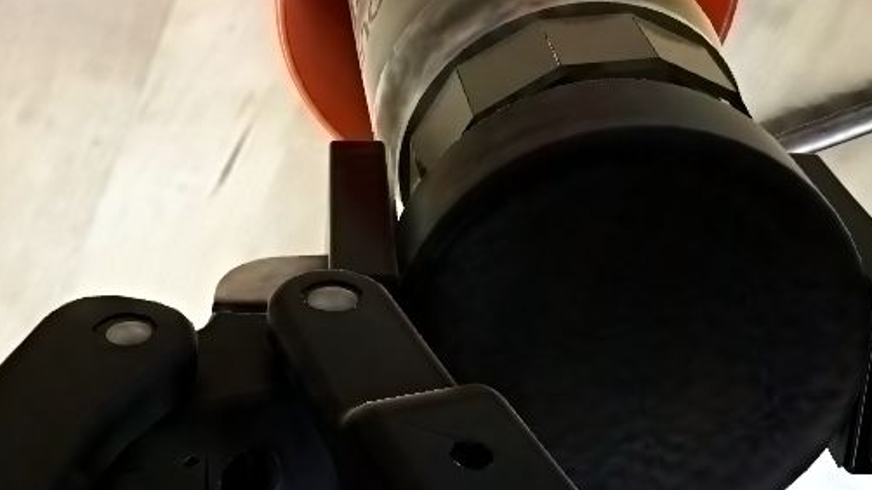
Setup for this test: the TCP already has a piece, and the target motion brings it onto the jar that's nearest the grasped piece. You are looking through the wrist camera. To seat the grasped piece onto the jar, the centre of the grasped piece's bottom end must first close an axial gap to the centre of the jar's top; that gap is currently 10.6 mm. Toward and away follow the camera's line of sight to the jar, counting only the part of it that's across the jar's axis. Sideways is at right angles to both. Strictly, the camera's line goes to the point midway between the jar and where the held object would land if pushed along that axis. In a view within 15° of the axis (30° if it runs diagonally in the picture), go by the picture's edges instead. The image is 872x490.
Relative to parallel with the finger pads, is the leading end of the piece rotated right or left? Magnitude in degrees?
0°

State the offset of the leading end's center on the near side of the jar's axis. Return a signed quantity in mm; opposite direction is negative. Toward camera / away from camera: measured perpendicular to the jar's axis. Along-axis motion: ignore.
0.0

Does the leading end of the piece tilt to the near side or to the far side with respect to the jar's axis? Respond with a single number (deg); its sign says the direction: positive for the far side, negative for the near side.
11

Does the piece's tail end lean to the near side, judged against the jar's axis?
yes

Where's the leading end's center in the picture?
[603, 280]

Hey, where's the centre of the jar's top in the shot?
[599, 214]

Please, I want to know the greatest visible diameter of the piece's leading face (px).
441 px

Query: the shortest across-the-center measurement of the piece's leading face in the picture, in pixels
388 px

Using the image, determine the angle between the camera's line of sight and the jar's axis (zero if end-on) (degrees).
39°

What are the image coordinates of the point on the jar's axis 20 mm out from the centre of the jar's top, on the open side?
[652, 327]

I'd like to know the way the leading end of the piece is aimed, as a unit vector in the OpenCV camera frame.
[-0.02, -0.29, 0.96]

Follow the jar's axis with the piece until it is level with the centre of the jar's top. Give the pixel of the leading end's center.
[578, 224]
